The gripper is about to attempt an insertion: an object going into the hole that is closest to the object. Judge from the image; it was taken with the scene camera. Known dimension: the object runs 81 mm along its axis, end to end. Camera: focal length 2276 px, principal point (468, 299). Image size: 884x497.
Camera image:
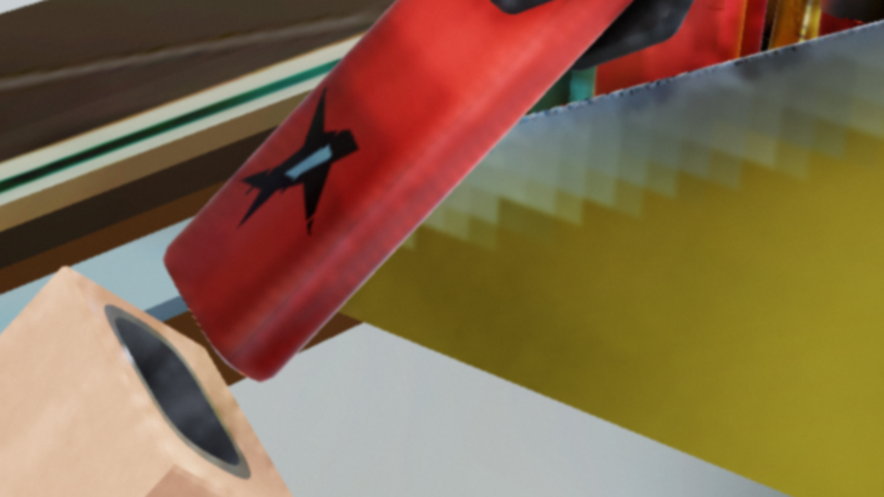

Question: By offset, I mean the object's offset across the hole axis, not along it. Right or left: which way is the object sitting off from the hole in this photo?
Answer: left
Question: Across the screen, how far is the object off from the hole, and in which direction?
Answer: 2.5 mm to the left
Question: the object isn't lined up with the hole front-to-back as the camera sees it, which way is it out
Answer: forward, toward the camera
